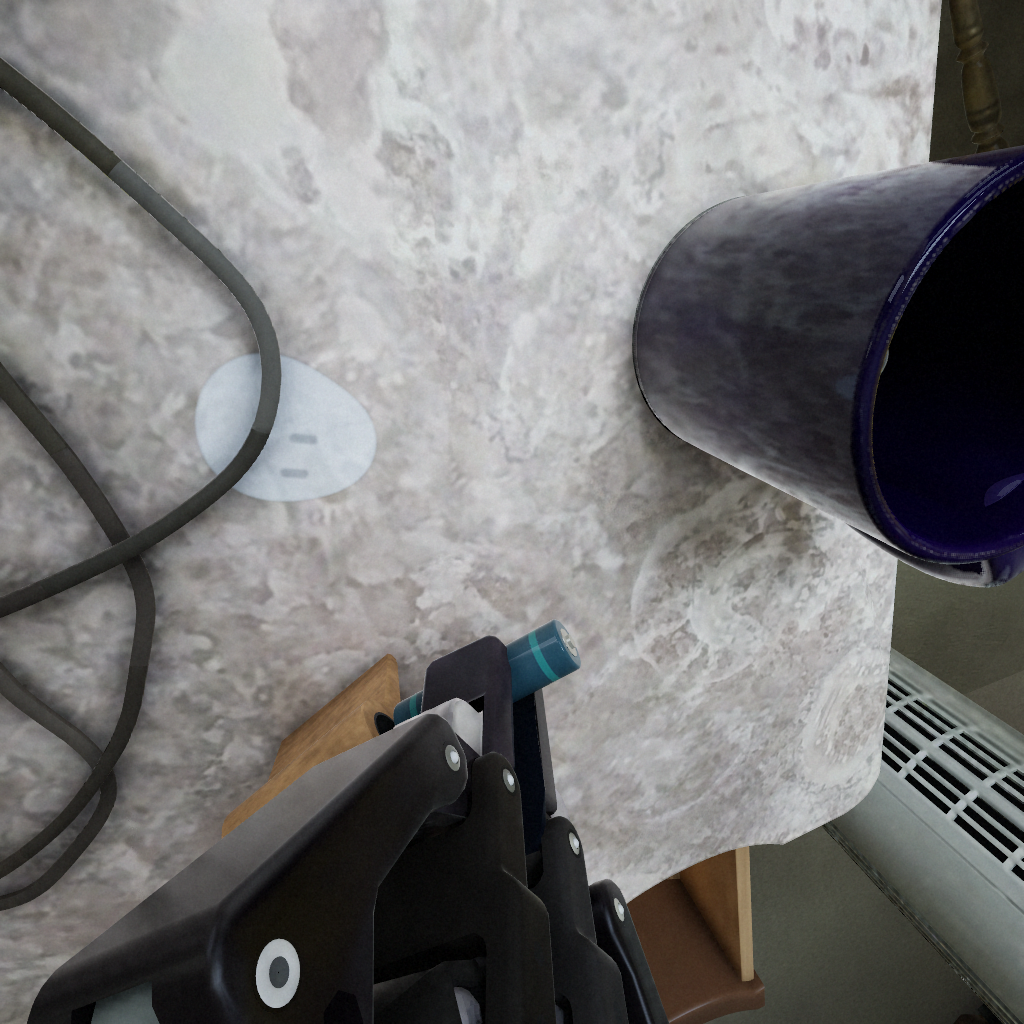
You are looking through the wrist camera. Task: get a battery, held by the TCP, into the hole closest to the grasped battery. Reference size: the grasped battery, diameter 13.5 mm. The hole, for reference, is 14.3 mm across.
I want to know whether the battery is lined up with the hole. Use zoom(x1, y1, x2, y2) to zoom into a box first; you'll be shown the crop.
zoom(300, 610, 550, 860)
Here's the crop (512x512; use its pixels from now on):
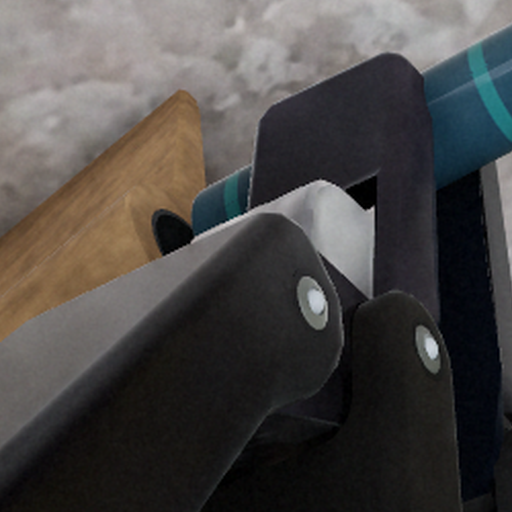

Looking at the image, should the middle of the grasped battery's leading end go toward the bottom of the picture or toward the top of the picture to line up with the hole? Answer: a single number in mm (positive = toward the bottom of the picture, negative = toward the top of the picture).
-0.4

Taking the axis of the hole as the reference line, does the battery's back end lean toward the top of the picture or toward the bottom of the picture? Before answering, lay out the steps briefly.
Leading end at (219, 242)
30 mm back along its center line: (415, 137)
If it were straight, that would be at (398, 93)
The difference has a component of 44.3 px toward the bottom of the picture
At about 8.03 px/mm, that's 44.3 / 8.03 = 5.5 mm
Its back end leans asin(5.5 / 30) = 11° that way, so its leading end points toward the top of the picture
Final answer: Down

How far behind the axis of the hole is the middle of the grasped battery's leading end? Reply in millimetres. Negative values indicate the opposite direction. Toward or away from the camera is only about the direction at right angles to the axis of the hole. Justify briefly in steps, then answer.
Leading end at (219, 242), hole at (192, 260)
Gap along the axis ≈ 5.1 mm
Pushed straight in, it lands at (188, 267)
Its miss has a component of 7.9 px toward the viewer
Scale that way ≈ 2.86 px/mm
Offset = 7.9 / 2.86 = 2.8 mm
Final answer: -2.8

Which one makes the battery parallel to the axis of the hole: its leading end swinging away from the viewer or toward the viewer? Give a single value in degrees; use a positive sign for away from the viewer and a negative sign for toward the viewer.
-10

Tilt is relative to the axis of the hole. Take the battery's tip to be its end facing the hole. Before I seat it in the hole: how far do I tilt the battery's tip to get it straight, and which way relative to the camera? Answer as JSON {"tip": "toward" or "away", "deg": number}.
{"tip": "toward", "deg": 10}
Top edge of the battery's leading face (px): (194, 194)
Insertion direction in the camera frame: [-0.77, 0.64, 0.00]
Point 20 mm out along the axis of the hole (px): (310, 162)
